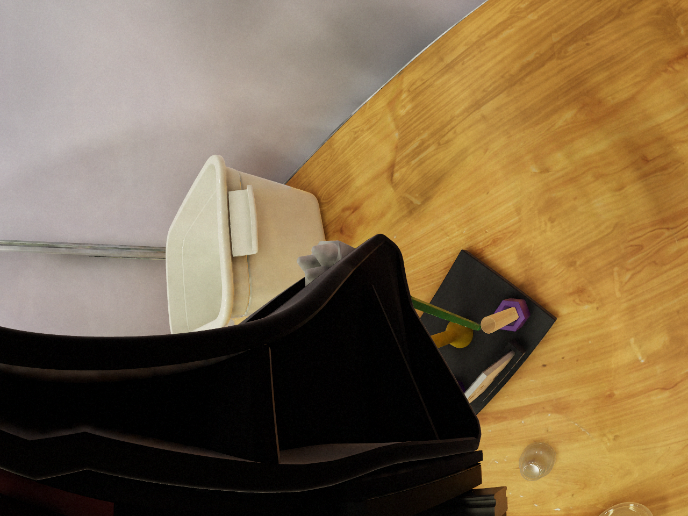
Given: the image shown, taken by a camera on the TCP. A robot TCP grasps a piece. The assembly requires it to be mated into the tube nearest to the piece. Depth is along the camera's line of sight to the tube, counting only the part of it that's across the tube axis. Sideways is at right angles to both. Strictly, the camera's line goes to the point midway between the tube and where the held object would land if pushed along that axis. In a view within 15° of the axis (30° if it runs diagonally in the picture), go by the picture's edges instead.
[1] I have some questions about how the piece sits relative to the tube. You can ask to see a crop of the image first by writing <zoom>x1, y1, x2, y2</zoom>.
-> <zoom>440, 280, 540, 380</zoom>
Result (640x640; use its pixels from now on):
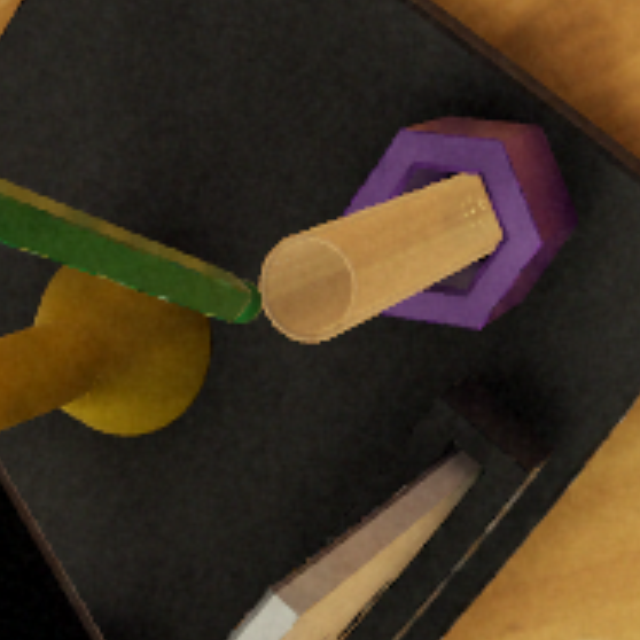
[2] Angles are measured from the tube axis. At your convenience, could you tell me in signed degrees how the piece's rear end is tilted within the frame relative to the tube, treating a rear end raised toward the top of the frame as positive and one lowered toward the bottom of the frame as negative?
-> +15.1°
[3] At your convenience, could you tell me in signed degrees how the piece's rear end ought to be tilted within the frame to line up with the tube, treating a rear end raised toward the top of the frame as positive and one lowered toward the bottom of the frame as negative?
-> -15.1°
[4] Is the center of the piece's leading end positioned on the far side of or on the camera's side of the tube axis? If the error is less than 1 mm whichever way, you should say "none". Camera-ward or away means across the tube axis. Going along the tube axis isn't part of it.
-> Far side
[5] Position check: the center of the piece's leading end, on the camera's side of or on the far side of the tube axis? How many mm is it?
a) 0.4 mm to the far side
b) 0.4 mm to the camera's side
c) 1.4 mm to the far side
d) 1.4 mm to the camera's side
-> c
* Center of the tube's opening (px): (309, 287)
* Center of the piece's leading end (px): (249, 304)
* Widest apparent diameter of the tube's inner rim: 92 px
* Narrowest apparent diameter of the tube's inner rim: 84 px
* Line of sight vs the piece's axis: 22.9°
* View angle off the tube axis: 21.8°
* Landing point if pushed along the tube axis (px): (296, 285)
